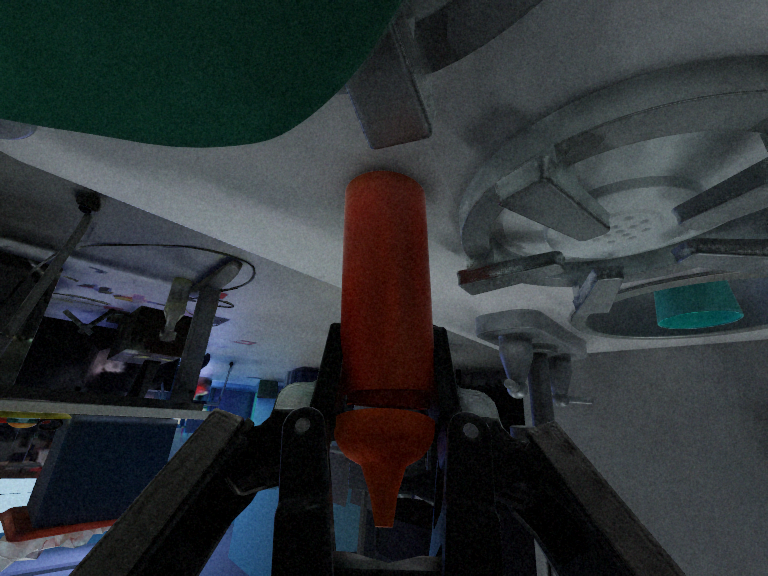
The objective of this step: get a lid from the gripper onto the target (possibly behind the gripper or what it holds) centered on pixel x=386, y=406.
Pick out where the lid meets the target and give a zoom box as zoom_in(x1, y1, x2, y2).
zoom_in(280, 350, 500, 570)
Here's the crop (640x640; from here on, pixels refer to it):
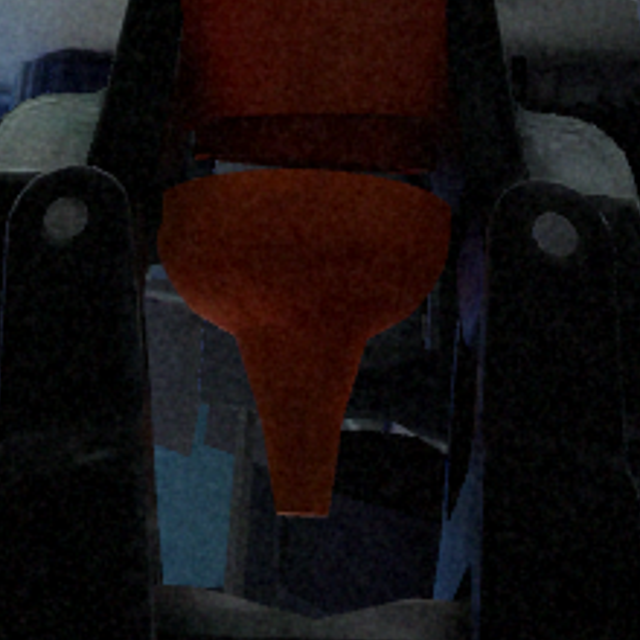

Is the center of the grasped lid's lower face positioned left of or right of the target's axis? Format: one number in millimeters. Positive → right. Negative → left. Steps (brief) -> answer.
Leading end at [303, 212], target at [310, 164]
Gap along the axis ≈ 5.4 mm
Pushed straight on, it lands at [305, 164]
Its miss has a component of 4.8 px left
Scale that way ≈ 8.37 px/mm
Offset = 4.8 / 8.37 = 0.6 mm
Answer: -0.6

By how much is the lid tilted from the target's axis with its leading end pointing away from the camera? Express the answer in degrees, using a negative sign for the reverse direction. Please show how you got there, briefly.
If it were straight, the lid would be seen about 90° from end-on
It's seen about 74° from end-on
Its tail end leans 90 - 74 = 16° towards the camera, so its leading end points away from the camera
Answer: 16

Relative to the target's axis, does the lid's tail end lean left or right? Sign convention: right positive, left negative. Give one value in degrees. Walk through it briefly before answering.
Leading end at [303, 212]
20 mm back along its center line: [293, 409]
If it were straight, that would be at [292, 407]
The difference has a component of 1.9 px right
At about 9.29 px/mm, that's 1.9 / 9.29 = 0.2 mm
Its tail end leans asin(0.2 / 20) = 1° that way, so its leading end points left
Answer: 1

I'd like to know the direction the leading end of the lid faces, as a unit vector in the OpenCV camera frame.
[0.05, -0.80, 0.60]

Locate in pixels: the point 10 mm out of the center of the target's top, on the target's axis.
[305, 255]
